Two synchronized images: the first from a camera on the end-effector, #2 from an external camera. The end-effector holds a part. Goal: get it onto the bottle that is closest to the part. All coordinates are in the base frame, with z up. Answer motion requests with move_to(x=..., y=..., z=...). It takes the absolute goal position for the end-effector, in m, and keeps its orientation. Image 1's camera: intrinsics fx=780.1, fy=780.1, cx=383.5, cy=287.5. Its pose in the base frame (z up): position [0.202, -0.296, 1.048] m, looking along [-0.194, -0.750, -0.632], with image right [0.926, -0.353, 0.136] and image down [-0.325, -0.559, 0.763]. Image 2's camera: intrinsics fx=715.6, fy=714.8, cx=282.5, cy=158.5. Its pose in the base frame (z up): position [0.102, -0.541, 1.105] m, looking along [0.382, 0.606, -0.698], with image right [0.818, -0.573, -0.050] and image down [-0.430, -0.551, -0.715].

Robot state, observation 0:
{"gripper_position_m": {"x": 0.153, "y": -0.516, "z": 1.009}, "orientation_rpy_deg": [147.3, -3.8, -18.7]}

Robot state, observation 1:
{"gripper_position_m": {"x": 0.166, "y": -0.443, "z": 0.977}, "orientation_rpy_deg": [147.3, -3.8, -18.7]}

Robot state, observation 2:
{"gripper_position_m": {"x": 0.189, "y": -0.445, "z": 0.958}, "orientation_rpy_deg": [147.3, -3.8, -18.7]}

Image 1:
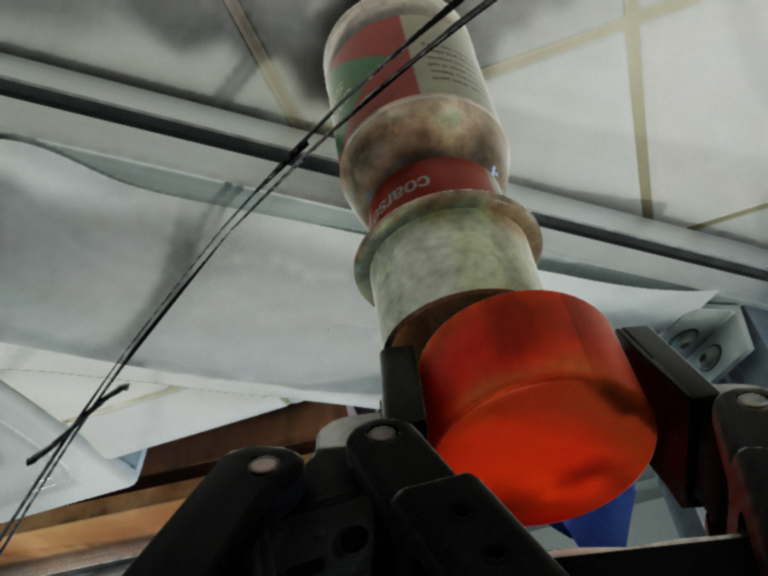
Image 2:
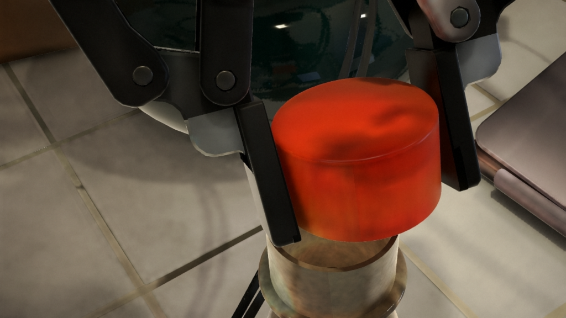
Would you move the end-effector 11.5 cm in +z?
move_to(x=0.189, y=-0.445, z=1.073)
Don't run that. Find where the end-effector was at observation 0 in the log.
{"x": 0.153, "y": -0.516, "z": 1.009}
